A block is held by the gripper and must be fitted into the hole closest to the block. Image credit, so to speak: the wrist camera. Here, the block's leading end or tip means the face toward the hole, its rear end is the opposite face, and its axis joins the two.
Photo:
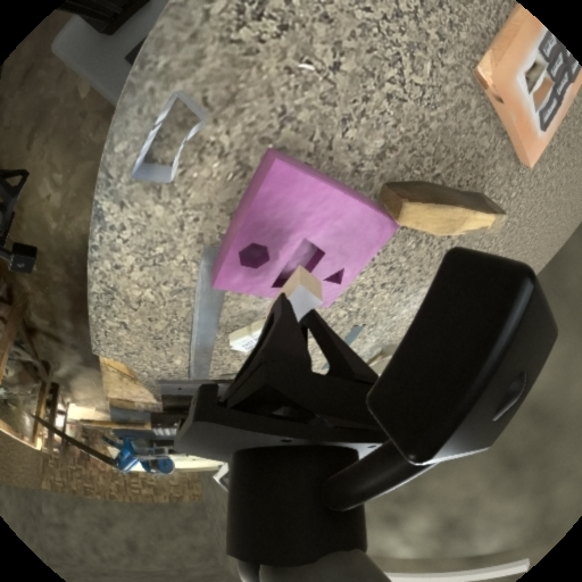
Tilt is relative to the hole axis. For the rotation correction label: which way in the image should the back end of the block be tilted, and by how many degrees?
Right, 14°
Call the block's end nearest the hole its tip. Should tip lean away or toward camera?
toward
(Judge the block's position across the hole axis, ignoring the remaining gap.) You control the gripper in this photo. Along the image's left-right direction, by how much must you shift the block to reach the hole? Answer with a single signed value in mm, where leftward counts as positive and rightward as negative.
-10 mm
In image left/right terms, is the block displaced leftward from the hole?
Yes
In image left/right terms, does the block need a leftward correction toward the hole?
No
